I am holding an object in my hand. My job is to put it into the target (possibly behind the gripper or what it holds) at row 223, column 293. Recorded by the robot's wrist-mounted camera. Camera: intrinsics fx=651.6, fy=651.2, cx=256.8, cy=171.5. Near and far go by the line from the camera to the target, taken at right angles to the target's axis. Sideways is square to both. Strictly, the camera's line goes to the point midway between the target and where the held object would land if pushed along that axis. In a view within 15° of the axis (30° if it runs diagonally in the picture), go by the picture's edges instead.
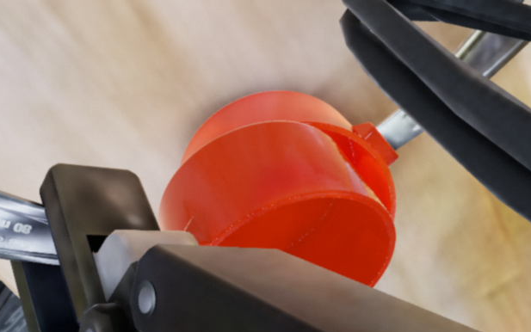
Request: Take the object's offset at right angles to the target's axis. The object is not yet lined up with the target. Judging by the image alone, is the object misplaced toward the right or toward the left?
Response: Toward the left
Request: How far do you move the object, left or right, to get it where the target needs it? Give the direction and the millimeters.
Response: 8 mm right
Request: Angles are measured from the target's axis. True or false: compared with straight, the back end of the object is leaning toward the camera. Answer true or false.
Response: false
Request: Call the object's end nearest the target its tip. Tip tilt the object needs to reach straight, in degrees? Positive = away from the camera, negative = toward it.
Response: +17.4°
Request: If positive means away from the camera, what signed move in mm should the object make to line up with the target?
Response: +22 mm
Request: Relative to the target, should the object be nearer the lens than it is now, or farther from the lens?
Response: Farther
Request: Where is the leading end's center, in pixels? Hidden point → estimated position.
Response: [253, 196]
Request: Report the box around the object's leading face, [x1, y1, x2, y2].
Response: [158, 117, 342, 262]
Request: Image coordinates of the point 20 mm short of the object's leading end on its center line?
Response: [275, 244]
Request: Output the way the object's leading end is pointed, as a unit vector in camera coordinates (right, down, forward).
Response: [-0.32, -0.65, 0.69]
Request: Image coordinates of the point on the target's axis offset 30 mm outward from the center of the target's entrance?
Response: [320, 274]
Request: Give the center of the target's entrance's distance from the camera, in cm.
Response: 21.9 cm
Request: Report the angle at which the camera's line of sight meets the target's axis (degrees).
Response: 34.6°
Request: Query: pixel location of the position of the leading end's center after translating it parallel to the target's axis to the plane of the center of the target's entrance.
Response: [246, 181]
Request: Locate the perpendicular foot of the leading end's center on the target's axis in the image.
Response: [302, 239]
